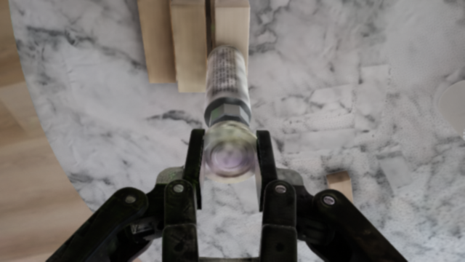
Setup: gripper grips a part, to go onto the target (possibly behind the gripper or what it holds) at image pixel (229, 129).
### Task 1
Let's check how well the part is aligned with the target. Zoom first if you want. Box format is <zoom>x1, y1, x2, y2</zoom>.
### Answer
<zoom>180, 90, 280, 190</zoom>
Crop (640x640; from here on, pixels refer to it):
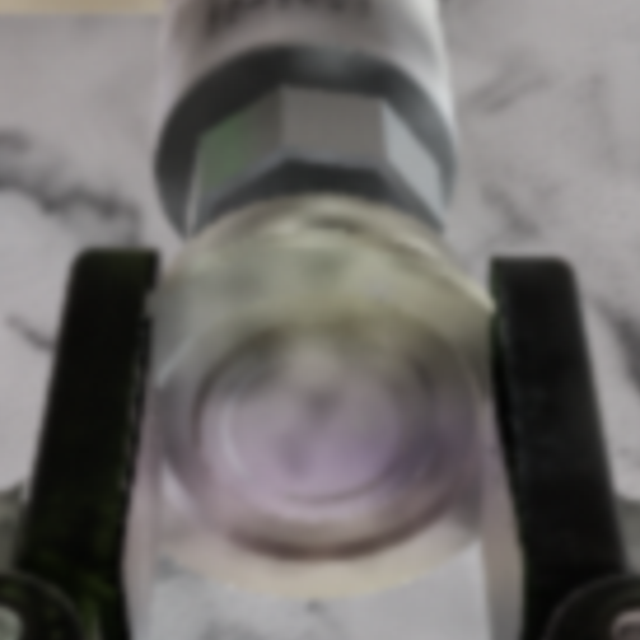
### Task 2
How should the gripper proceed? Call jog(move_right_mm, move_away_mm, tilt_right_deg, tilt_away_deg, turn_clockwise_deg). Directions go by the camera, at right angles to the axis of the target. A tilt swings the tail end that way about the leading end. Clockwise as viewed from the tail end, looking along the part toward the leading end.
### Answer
jog(0.1, 2.6, 1, 4, 0)
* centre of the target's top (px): x=314, y=252
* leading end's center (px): x=316, y=337
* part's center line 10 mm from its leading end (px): x=316, y=410
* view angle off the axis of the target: 37.3°
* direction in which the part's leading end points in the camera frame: [-0.01, -0.56, 0.83]
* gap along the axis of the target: 15.1 mm
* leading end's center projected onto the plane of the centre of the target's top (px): x=312, y=229
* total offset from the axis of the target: 2.6 mm
